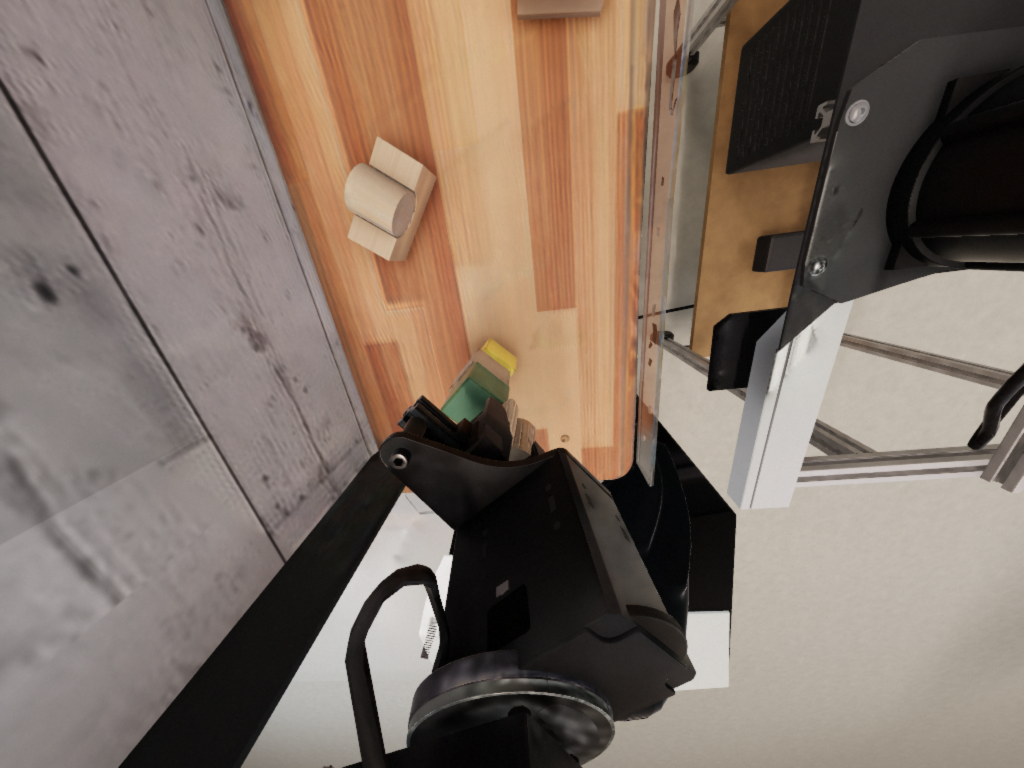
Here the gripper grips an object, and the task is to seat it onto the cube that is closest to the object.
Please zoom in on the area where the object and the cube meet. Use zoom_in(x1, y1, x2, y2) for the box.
zoom_in(380, 280, 590, 490)
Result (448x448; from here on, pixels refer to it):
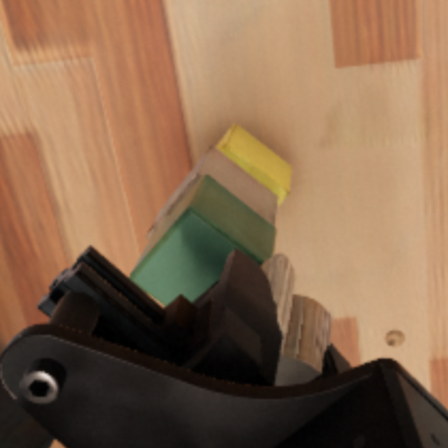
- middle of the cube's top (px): (199, 275)
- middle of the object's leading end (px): (270, 302)
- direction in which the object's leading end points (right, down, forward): [0.11, -0.49, 0.87]
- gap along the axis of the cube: 0.66 cm
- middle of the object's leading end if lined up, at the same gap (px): (195, 287)
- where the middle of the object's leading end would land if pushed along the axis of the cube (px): (271, 290)
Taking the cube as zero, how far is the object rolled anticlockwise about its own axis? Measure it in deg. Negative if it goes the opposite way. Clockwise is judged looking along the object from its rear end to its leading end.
-16
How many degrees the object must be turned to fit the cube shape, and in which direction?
16° counterclockwise
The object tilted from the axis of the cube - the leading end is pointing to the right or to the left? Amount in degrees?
3 degrees right
